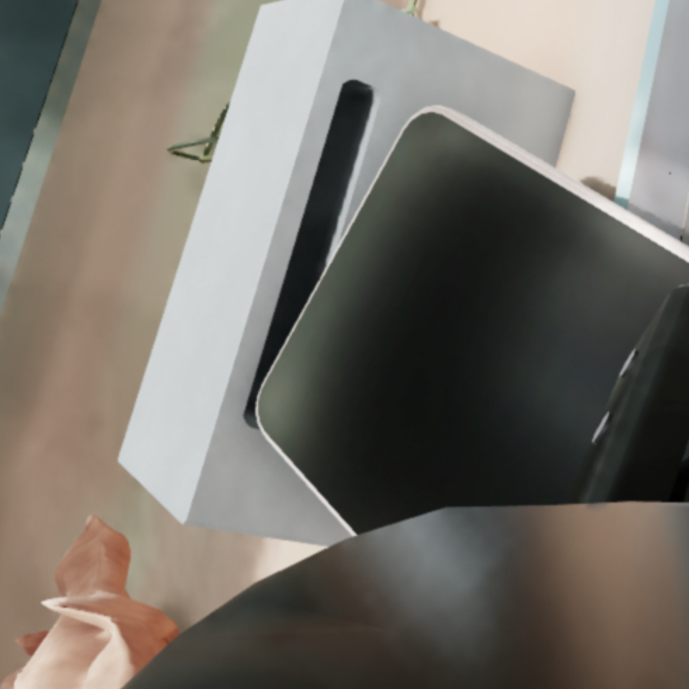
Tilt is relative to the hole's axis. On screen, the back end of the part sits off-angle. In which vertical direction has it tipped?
Down
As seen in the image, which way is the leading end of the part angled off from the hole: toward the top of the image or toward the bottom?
top
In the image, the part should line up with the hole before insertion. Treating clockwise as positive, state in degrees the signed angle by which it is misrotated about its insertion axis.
+2°
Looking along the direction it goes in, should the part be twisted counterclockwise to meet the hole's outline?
Yes.
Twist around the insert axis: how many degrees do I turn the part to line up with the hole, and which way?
2°, counterclockwise
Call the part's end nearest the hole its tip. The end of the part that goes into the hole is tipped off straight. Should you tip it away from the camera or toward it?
away
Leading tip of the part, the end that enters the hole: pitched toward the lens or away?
Toward the lens
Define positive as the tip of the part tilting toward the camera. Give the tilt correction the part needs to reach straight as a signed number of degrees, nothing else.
-17
